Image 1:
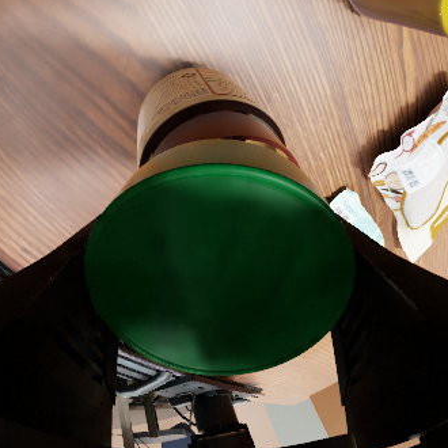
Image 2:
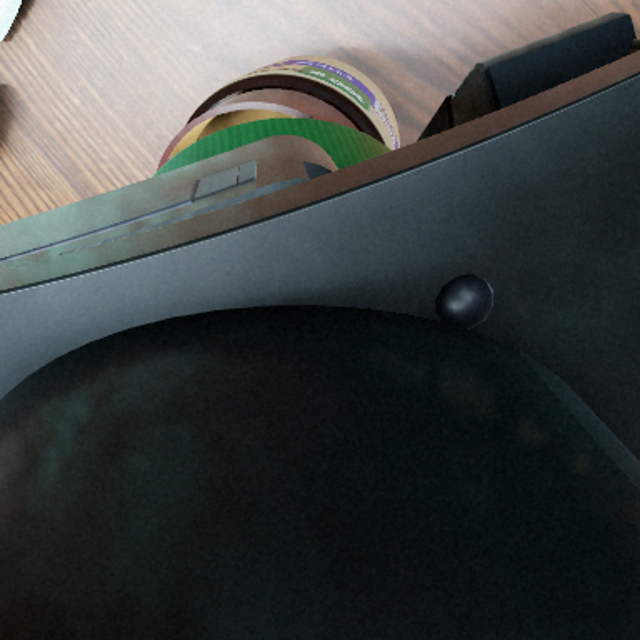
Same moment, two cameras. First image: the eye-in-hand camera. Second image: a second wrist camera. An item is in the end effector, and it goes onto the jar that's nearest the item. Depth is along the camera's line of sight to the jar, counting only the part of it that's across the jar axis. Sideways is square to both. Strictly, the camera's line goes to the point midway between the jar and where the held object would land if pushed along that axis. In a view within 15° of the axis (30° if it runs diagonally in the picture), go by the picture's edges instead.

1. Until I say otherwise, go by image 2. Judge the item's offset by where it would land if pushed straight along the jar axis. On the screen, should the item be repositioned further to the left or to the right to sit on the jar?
It should be repositioned further to the left.

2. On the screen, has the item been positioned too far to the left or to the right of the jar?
It has been positioned too far to the right.

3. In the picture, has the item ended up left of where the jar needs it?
No

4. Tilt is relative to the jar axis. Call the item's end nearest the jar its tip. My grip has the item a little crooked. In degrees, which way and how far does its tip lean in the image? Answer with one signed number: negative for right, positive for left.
22°

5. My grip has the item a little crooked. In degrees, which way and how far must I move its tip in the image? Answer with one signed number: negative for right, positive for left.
-22°

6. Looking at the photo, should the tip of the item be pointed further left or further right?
It should be pointed further right.
